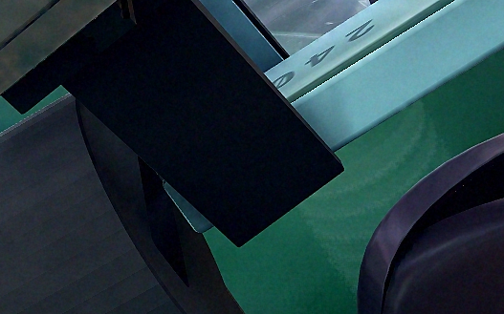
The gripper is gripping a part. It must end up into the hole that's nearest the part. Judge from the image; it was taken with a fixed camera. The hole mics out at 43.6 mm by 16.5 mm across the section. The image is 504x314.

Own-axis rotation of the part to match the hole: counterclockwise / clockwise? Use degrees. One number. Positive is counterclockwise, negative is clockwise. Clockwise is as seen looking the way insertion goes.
+16

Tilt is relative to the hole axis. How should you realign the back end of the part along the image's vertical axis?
Tilt it down

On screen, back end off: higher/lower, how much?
Higher, 2°

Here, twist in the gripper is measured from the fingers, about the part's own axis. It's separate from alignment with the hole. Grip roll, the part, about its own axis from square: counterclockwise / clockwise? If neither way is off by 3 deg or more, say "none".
Clockwise

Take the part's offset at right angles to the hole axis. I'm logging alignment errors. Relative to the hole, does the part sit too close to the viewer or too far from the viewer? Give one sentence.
It sits too far from the viewer.

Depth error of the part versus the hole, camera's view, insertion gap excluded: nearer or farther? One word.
farther

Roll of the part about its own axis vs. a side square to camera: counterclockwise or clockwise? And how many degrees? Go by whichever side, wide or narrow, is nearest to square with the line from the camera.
Counterclockwise, 14 deg

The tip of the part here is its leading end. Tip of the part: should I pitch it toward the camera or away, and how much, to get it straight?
Toward, 3°

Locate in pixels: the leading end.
[183, 181]

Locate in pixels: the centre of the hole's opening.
[161, 214]

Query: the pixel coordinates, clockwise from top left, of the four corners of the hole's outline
[135, 145], [169, 191], [190, 290], [152, 242]

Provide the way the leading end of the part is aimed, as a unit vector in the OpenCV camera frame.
[-0.84, 0.52, 0.15]

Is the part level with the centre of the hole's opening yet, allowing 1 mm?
No

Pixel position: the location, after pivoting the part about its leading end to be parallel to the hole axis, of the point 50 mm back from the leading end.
[362, 79]

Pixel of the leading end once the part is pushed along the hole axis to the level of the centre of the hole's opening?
[155, 196]
